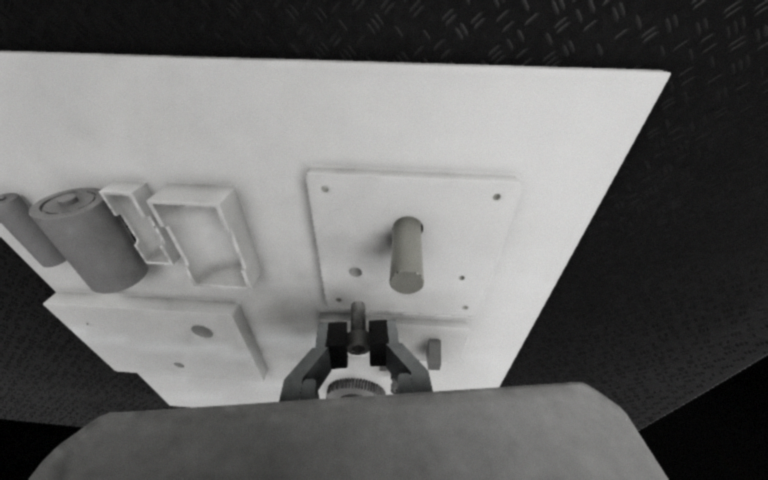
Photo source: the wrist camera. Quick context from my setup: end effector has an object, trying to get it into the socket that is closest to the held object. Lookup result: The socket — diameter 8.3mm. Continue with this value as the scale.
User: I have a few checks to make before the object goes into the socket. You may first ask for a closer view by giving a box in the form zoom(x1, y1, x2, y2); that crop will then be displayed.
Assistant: zoom(320, 250, 450, 380)
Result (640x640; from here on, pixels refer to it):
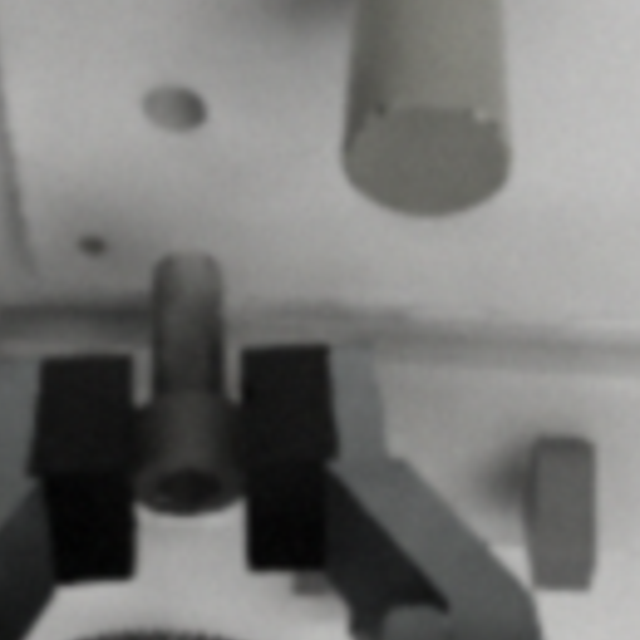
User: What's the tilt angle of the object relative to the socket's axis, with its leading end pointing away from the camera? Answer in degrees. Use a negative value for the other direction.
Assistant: -1
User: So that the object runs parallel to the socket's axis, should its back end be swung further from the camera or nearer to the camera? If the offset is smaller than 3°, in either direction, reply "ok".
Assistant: ok
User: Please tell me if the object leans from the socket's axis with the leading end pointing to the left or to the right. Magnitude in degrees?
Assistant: Left, 8°
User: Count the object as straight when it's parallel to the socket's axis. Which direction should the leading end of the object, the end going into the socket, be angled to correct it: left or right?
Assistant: right
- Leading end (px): (187, 271)
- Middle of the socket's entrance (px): (173, 110)
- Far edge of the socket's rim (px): (170, 132)
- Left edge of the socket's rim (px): (142, 105)
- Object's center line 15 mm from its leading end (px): (188, 380)
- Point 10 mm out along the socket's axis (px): (163, 165)
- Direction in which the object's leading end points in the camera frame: [-0.07, -0.66, 0.75]
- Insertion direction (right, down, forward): [0.06, -0.62, 0.78]
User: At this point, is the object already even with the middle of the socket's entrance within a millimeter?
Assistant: No
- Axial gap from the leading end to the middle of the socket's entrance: 25.0 mm
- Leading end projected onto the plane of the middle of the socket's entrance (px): (212, 123)
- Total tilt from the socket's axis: 8°
